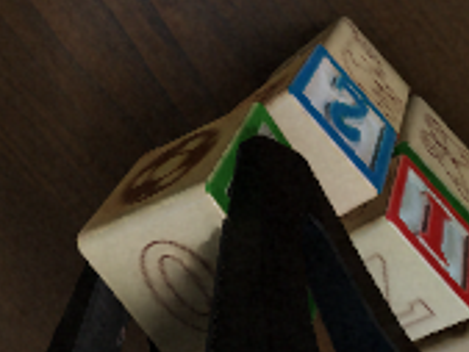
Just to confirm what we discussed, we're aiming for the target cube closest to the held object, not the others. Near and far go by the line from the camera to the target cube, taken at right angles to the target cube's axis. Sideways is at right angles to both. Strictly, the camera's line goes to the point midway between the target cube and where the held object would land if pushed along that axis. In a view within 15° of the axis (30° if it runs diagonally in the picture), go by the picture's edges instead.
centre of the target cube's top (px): (282, 177)
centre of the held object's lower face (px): (239, 184)
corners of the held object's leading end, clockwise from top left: (144, 152), (259, 96), (341, 218), (223, 258)
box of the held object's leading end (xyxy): [144, 96, 341, 258]
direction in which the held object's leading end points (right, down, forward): [0.34, -0.45, 0.83]
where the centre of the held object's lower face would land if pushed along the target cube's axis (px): (255, 160)
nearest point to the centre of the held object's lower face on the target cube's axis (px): (268, 202)
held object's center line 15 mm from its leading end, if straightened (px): (212, 226)

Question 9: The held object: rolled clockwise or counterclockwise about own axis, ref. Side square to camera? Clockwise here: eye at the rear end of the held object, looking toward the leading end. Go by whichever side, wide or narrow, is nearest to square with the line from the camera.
clockwise

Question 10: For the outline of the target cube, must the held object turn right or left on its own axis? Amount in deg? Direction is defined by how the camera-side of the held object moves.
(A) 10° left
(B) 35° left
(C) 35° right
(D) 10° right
A

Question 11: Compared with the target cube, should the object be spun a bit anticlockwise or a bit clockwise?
anticlockwise

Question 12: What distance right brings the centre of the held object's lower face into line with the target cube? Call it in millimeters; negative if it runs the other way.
7

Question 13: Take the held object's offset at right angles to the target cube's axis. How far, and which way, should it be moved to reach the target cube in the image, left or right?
7 mm right

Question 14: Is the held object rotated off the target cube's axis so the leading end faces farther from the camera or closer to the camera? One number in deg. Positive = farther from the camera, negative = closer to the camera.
-2

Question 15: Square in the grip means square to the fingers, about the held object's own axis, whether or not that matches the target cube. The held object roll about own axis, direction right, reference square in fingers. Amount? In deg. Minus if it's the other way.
2

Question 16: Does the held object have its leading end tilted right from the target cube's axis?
no

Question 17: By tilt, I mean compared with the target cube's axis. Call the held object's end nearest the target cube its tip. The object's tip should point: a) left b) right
b
